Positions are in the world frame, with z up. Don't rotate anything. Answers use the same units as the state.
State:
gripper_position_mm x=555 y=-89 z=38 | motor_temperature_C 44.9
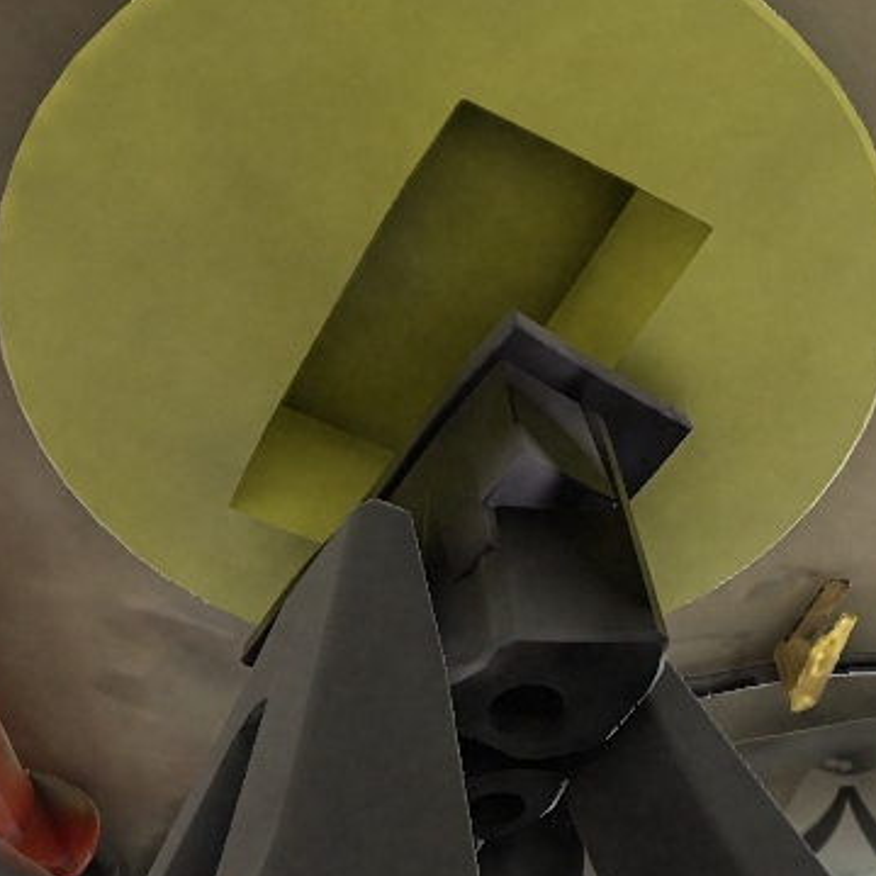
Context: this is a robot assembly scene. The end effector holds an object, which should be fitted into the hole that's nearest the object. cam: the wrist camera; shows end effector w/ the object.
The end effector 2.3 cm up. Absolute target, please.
x=555 y=-89 z=61
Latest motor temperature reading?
44.9 C
